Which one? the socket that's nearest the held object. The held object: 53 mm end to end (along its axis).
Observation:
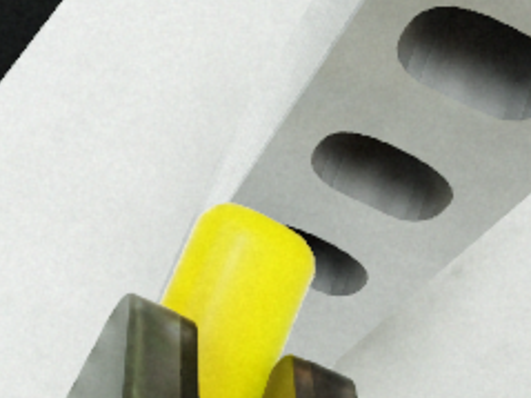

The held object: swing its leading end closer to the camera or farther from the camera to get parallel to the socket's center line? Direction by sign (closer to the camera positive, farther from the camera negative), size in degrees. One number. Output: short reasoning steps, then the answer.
If it were straight, the held object would be seen about 66° from end-on
It's seen about 76° from end-on
Its rear end leans 76 - 66 = 10° farther from the camera, so its leading end points closer to the camera
So: -10
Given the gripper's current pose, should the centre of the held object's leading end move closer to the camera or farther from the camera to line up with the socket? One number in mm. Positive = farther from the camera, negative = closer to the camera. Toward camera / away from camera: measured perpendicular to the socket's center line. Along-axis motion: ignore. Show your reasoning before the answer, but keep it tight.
Leading end at (264, 223), socket at (379, 178)
Gap along the axis ≈ 10.6 mm
Pushed straight in, it lands at (300, 133)
Its miss has a component of 12.7 px closer to the camera
Scale that way ≈ 4.51 px/mm
Offset = 12.7 / 4.51 = 2.8 mm
So: 2.8
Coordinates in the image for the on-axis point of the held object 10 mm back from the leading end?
(226, 317)
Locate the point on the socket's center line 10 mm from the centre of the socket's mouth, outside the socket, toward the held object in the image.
(348, 263)
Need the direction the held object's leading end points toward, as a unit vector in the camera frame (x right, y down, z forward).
[0.39, -0.86, 0.33]
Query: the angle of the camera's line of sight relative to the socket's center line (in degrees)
63
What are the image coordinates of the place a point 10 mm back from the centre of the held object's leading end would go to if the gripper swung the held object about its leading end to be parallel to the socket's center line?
(227, 313)
